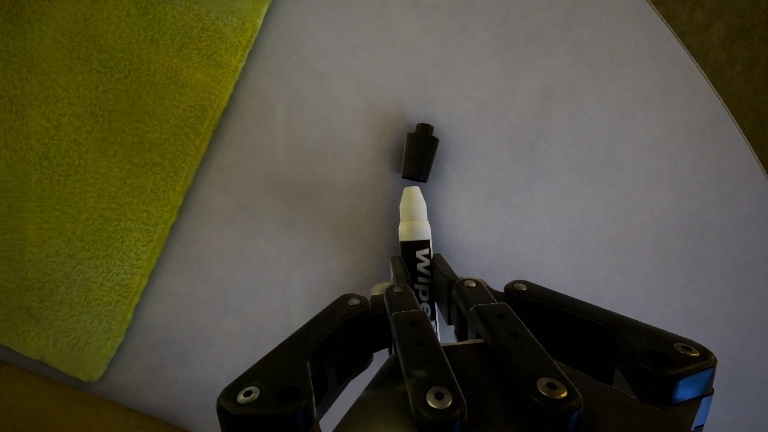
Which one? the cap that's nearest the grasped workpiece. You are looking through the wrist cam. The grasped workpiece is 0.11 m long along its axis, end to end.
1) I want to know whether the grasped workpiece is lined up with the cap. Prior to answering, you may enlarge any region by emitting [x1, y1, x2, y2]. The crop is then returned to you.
[340, 140, 450, 250]
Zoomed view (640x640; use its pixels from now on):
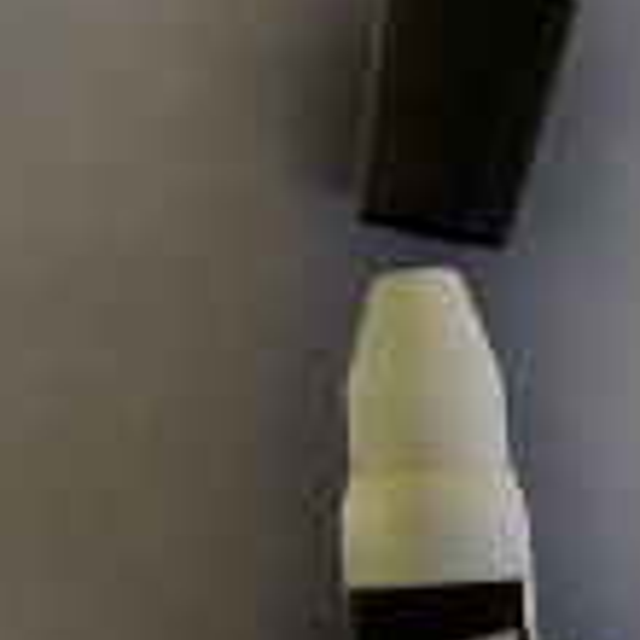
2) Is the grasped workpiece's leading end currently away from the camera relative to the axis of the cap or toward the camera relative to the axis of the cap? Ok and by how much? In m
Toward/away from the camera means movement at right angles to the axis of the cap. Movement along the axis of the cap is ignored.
Can't tell exactly from this view: probably between 0.015 m toward and 0.004 m away. A closer look or another angle would help.
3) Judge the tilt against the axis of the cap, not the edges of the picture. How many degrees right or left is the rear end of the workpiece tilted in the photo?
15° right.
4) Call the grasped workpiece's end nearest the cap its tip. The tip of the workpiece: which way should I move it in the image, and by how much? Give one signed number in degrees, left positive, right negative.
-15°
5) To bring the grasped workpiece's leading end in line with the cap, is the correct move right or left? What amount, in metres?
right, 0.001 m
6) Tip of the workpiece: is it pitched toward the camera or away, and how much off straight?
Away, 4°
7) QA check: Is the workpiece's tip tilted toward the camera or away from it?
The tip is tilted 4° away from the camera.
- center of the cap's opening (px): (432, 227)
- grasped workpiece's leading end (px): (416, 277)
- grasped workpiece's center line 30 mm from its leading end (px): (438, 598)
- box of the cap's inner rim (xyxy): [358, 210, 508, 244]
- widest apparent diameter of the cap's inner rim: 153 px
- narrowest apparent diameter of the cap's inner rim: 19 px
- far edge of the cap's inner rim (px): (430, 236)
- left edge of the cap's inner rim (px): (357, 213)
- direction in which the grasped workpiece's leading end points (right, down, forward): [-0.06, -1.00, 0.07]
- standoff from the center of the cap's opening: 0.005 m
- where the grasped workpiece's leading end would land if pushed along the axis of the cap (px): (427, 221)
